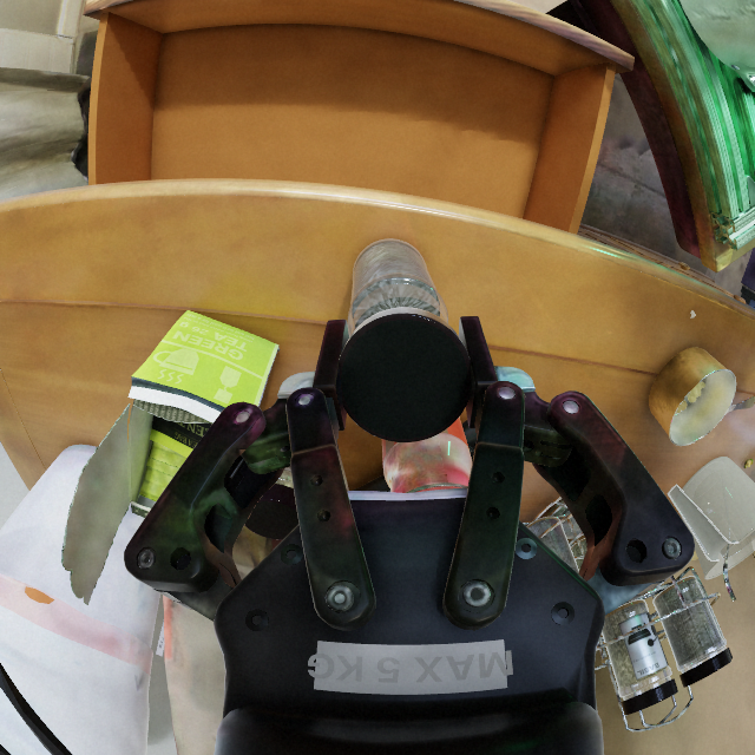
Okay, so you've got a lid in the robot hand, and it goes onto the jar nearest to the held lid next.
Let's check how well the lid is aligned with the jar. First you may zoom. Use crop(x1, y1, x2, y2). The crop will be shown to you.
crop(290, 220, 510, 440)
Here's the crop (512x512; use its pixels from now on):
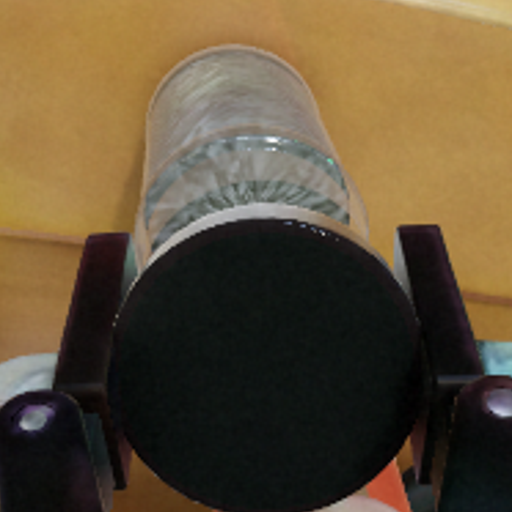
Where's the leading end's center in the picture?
[266, 349]
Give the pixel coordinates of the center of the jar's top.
[253, 250]
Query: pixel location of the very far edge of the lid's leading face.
[285, 481]
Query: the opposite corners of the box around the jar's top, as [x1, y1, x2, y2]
[134, 138, 371, 349]
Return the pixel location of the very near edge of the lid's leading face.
[244, 204]
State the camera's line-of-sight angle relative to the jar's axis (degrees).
27
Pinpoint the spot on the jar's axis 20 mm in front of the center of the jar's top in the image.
[262, 303]
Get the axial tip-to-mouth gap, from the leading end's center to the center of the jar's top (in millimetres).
34
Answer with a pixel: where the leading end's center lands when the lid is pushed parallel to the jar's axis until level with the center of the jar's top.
[250, 250]
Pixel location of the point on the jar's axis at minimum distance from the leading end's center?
[270, 349]
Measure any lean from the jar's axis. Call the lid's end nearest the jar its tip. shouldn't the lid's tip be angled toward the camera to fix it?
yes
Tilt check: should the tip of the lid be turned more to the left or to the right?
left
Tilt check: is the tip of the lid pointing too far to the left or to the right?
right
